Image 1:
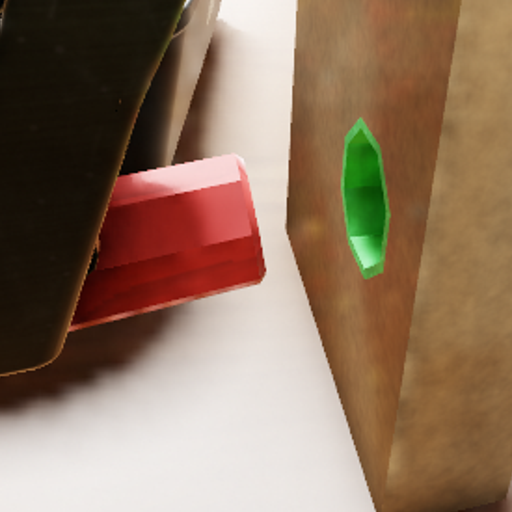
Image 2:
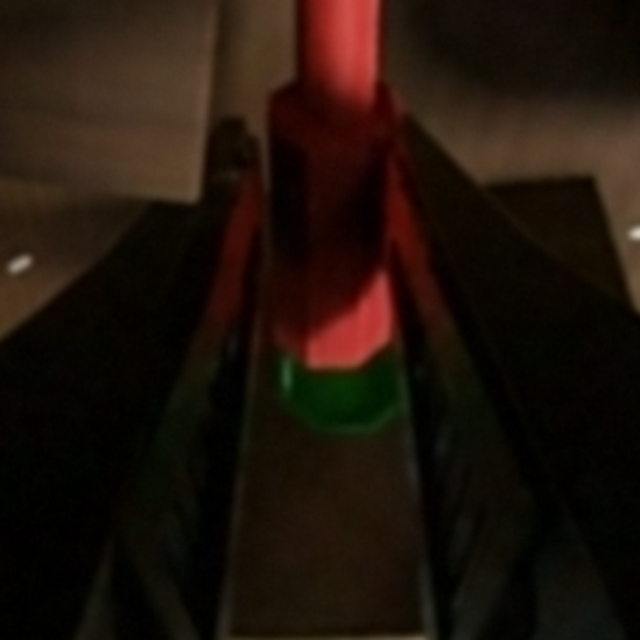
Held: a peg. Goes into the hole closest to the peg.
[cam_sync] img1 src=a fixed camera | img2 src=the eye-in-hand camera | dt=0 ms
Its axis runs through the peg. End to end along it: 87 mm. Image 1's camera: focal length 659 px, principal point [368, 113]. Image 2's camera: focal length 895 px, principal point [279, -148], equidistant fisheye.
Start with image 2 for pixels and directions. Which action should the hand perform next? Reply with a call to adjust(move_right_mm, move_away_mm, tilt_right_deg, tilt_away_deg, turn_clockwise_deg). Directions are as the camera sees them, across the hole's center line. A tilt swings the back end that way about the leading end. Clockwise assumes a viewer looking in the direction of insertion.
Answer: adjust(2.1, 0.2, 0, -10, 0)
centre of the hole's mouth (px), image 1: [362, 198]
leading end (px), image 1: [254, 217]
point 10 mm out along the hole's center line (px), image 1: [280, 205]
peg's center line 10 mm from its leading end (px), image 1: [163, 238]
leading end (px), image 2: [330, 328]
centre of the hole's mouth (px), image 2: [344, 374]
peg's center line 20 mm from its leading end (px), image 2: [332, 215]
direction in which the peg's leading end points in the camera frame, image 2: [0.02, 0.95, 0.32]
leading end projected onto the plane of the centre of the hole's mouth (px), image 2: [329, 375]
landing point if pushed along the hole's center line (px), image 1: [367, 207]
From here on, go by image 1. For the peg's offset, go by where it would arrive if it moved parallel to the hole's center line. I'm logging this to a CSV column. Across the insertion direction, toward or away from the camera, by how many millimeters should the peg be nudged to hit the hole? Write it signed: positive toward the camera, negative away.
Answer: -1.8
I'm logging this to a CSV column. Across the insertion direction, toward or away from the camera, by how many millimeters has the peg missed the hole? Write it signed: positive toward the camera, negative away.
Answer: 1.8
